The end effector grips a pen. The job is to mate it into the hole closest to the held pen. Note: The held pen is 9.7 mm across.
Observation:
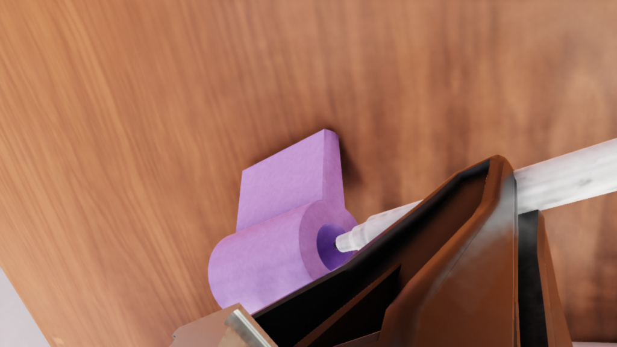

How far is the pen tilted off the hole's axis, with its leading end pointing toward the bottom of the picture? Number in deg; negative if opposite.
-1

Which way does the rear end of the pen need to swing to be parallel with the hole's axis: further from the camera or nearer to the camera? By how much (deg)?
0 deg

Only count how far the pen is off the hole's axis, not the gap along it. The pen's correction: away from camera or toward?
Away from the camera.

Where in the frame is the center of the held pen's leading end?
[334, 245]

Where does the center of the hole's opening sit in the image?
[335, 247]

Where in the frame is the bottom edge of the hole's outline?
[343, 273]

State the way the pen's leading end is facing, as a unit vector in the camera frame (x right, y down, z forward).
[-0.69, 0.29, 0.66]

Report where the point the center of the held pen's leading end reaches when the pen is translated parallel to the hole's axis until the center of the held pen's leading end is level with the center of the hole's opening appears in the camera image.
[323, 249]
